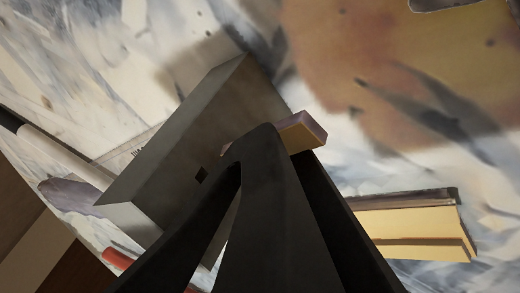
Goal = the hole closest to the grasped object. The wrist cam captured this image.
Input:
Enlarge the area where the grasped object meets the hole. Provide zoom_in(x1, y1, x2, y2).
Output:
zoom_in(160, 80, 330, 250)
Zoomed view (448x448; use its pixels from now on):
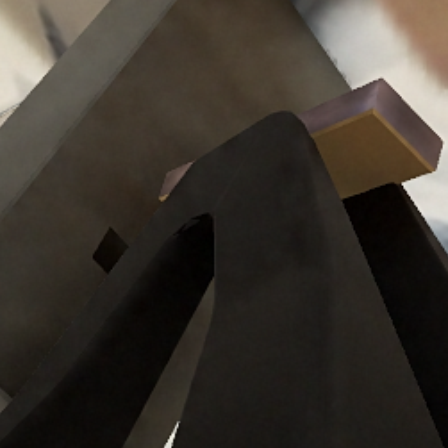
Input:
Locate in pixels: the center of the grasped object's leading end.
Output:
(185, 212)
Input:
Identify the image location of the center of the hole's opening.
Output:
(129, 272)
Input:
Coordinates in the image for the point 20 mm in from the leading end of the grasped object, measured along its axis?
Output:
(305, 168)
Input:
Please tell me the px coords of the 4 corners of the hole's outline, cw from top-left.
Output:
(110, 226), (166, 287), (148, 317), (89, 255)
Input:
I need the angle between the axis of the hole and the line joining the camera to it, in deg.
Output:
39
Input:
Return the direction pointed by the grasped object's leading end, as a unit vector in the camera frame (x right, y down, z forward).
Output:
[-0.70, 0.26, 0.66]
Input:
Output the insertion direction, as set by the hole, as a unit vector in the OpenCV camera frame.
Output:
[-0.73, 0.16, 0.67]
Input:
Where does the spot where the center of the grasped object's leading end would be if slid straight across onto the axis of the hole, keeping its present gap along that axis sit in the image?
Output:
(150, 269)
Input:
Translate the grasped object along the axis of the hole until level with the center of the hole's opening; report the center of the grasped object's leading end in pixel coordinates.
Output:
(164, 216)
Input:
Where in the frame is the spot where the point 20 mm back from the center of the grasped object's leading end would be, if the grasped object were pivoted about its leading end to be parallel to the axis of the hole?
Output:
(310, 186)
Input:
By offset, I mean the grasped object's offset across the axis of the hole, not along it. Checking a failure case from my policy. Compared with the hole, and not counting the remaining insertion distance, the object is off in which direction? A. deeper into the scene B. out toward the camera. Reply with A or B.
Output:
A
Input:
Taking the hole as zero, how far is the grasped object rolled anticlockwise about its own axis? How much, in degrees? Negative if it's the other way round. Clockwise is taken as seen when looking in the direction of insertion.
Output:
8
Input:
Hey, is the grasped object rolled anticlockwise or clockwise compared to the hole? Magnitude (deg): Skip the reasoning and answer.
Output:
8 degrees anticlockwise
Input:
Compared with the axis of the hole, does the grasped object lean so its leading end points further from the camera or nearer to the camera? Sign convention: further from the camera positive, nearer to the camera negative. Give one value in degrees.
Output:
0
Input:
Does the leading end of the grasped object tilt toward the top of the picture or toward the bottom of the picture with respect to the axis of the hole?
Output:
down
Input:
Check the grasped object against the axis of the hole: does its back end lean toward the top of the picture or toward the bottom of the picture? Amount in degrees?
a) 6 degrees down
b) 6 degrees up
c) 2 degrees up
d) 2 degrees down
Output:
b
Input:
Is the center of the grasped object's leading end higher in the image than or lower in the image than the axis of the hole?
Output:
higher
